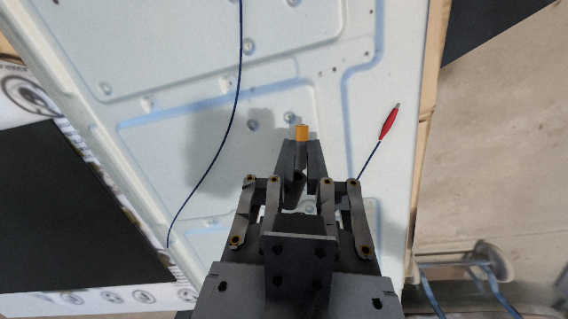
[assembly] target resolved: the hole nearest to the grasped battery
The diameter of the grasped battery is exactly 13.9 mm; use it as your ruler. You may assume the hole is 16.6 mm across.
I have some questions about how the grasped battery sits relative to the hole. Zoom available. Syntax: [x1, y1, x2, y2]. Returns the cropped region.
[260, 90, 360, 190]
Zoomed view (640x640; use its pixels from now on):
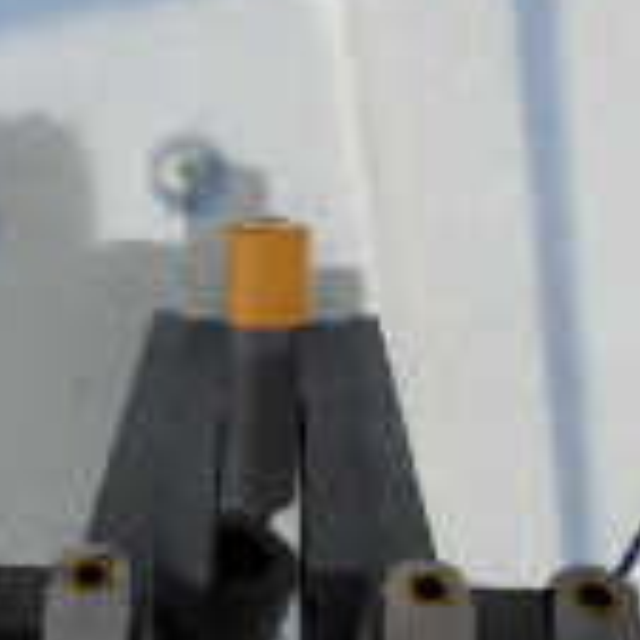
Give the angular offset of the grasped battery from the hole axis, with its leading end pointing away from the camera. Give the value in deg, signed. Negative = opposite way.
-4
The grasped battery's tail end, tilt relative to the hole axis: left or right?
Left
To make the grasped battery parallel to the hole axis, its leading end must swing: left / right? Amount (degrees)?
16° left
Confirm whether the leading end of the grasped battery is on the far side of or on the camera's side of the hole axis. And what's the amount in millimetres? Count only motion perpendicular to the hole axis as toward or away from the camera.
11 mm to the far side
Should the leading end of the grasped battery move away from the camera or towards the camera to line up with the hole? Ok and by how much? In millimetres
11 mm towards
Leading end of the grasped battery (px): (258, 502)
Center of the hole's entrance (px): (228, 548)
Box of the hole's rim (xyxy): [182, 521, 275, 577]
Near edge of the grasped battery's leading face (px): (252, 517)
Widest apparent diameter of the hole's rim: 98 px
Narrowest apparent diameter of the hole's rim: 48 px
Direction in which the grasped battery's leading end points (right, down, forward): [-0.01, 0.95, 0.32]
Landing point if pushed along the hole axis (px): (250, 524)
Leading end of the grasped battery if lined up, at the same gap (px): (236, 525)
